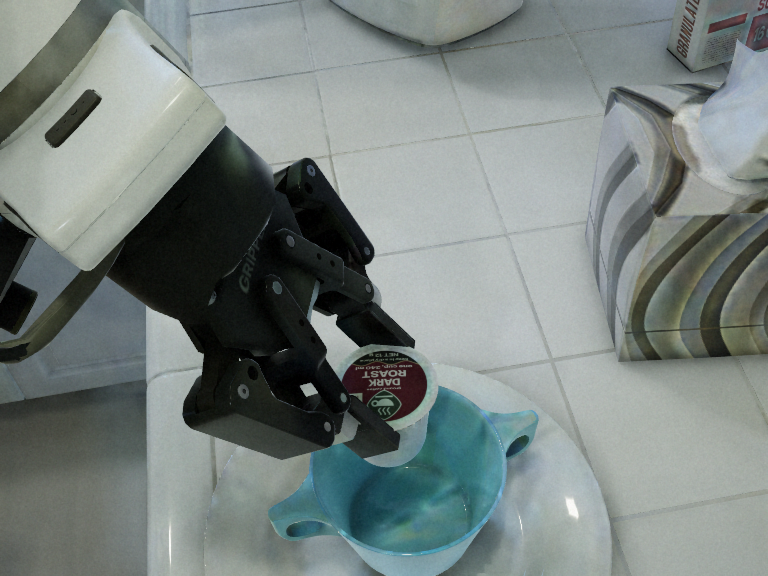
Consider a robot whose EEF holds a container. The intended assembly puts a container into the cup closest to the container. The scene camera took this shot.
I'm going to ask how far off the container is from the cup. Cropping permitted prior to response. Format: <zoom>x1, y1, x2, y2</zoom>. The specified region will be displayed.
<zoom>290, 176, 690, 576</zoom>
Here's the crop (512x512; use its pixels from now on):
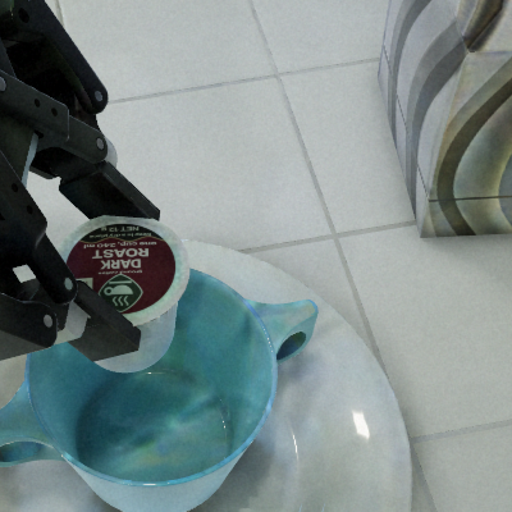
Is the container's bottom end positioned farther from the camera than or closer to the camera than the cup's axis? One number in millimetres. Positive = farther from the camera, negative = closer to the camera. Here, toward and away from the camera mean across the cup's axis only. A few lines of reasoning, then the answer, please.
Lower end at (126, 335), cup at (150, 366)
Gap along the axis ≈ 0.8 mm
Pushed straight in, it lands at (126, 336)
Its miss has a component of 32.0 px farther from the camera
Scale that way ≈ 2.23 px/mm
Offset = 32.0 / 2.23 = 14.3 mm
So: 14.3
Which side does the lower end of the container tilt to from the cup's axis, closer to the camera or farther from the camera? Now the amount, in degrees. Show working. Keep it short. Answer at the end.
If it were straight, the container would be seen about 31° from end-on
It's seen about 32° from end-on
Its tail end leans 32 - 31 = 1° farther from the camera, so its lower end points closer to the camera
So: Closer, 1°
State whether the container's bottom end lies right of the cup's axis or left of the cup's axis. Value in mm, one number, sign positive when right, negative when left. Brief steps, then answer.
Lower end at (126, 335), cup at (150, 366)
Gap along the axis ≈ 0.8 mm
Pushed straight in, it lands at (126, 336)
Its miss has a component of 21.3 px left
Scale that way ≈ 2.55 px/mm
Offset = 21.3 / 2.55 = 8.4 mm
So: -8.4
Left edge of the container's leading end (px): (82, 338)
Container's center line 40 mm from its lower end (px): (120, 277)
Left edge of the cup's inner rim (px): (29, 375)
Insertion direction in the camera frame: [0.05, 0.65, 0.76]
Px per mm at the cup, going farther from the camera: 2.3
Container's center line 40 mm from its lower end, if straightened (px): (121, 278)
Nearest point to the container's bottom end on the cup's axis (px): (150, 365)
